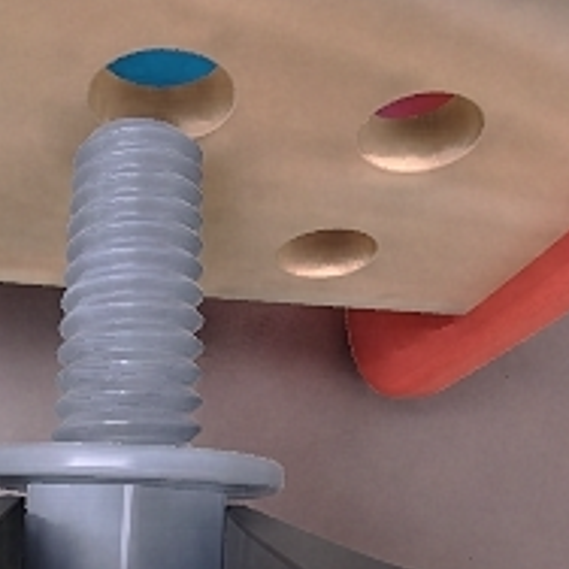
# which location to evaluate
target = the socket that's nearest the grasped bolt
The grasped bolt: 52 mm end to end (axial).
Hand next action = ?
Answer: Tilt the grasped bolt's back end 5 degrees toward the camera, pivoting on its leading end. Move the grasped bolt 2.3 mm right and 6.1 mm toward the camera. Then guide it straight in.
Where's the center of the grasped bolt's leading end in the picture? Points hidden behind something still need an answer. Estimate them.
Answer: (142, 145)
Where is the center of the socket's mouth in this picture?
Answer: (161, 98)
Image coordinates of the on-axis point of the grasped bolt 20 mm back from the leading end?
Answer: (136, 298)
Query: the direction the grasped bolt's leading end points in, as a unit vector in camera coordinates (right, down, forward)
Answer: [0.04, -0.93, 0.37]
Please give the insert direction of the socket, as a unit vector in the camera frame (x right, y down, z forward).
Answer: [0.02, -0.89, 0.45]
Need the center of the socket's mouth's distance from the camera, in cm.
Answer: 8.5 cm
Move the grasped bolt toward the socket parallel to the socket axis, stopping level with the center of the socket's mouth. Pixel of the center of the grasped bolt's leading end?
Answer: (142, 130)
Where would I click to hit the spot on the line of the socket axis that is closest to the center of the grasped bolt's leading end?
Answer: (161, 114)
